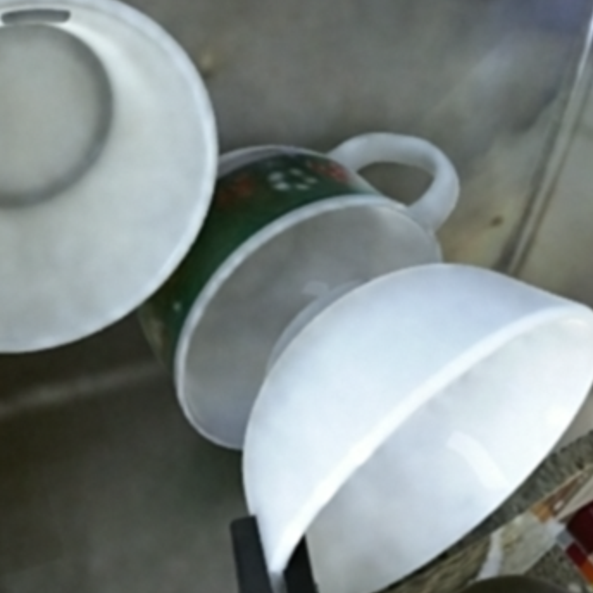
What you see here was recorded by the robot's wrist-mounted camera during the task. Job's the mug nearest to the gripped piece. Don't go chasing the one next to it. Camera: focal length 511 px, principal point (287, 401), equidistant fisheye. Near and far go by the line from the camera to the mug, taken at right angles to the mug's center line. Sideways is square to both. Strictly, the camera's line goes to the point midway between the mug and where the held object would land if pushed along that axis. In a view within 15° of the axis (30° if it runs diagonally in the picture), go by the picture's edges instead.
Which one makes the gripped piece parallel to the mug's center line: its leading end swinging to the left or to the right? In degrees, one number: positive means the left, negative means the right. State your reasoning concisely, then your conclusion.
Leading end at (341, 352)
50 mm back along its center line: (429, 451)
If it were straight, that would be at (427, 453)
The difference has a component of 2.6 px to the right
At about 3.24 px/mm, that's 2.6 / 3.24 = 0.8 mm
Its rear end leans asin(0.8 / 50) = 1° that way, so its leading end points to the left
So: -1
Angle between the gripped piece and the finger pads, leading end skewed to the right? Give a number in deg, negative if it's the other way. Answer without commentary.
-18
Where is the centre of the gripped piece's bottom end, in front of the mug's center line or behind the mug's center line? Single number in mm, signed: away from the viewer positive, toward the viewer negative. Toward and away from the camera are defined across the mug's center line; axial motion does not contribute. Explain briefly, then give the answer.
Leading end at (341, 352), mug at (326, 342)
Gap along the axis ≈ 12.4 mm
Pushed straight in, it lands at (323, 332)
Its miss has a component of 9.8 px toward the viewer
Scale that way ≈ 1.63 px/mm
Offset = 9.8 / 1.63 = 6.0 mm
So: -6.0
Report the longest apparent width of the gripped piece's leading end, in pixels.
175 px
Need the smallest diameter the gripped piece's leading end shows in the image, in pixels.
103 px
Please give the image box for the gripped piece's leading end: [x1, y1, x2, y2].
[263, 276, 410, 417]
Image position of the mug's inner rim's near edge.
(248, 256)
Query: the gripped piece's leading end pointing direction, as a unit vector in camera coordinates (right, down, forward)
[-0.49, -0.65, 0.58]
